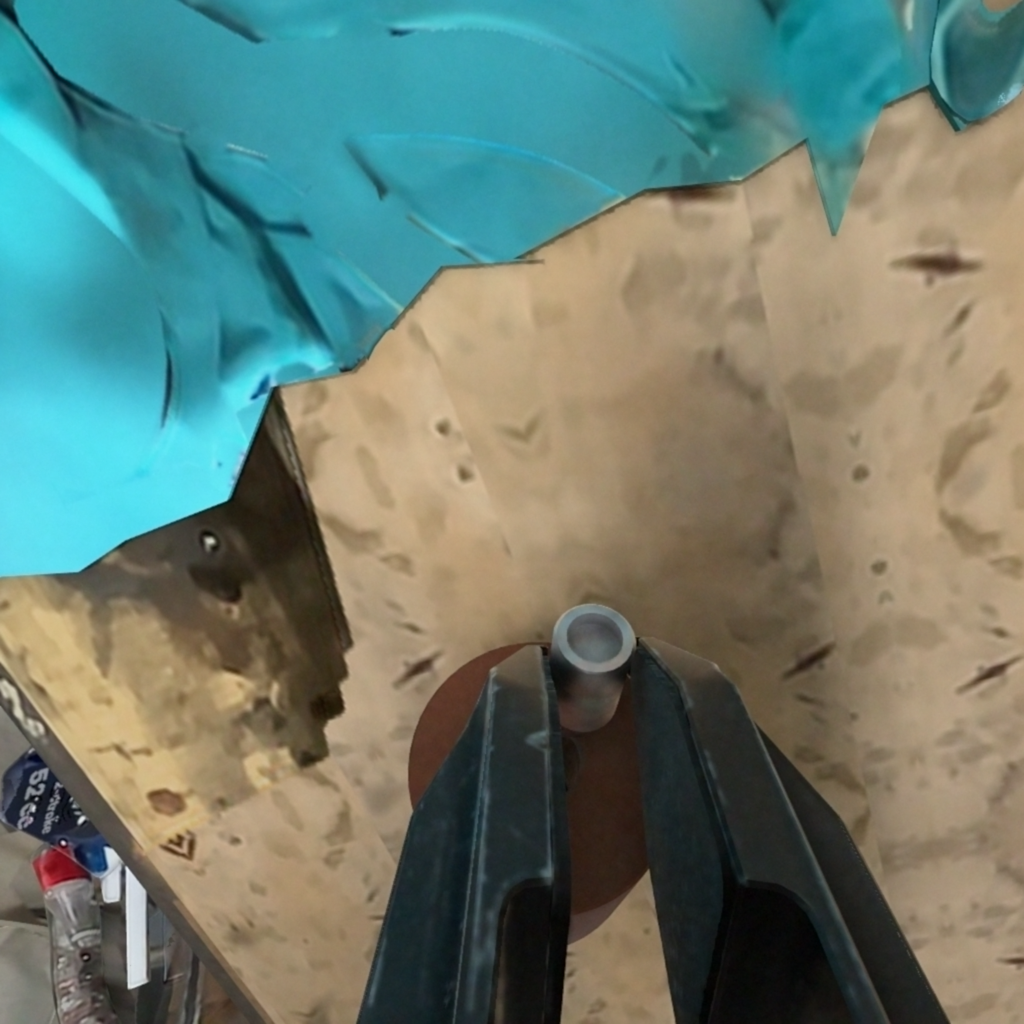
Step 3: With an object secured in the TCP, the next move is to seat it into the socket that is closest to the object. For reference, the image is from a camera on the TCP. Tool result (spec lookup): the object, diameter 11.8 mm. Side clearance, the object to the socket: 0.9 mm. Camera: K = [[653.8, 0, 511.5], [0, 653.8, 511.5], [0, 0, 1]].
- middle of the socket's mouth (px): (543, 760)
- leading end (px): (571, 735)
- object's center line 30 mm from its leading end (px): (590, 654)
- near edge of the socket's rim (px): (534, 797)
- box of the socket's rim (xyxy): [506, 724, 579, 798]
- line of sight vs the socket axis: 20°
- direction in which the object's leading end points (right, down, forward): [-0.03, 0.66, 0.75]
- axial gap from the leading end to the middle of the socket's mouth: 5.3 mm
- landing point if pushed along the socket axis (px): (568, 746)
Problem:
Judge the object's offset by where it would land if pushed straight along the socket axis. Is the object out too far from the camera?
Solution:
Yes
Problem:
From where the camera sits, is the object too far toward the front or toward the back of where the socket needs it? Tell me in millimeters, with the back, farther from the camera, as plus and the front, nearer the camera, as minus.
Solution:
+3.8 mm
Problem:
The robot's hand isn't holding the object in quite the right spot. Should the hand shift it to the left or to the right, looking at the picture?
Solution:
It should shift it to the left.
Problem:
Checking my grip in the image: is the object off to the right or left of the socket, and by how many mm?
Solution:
Right, 4.0 mm
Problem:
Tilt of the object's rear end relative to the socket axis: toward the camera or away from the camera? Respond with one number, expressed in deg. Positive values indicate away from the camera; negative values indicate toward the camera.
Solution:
1
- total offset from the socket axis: 5.5 mm
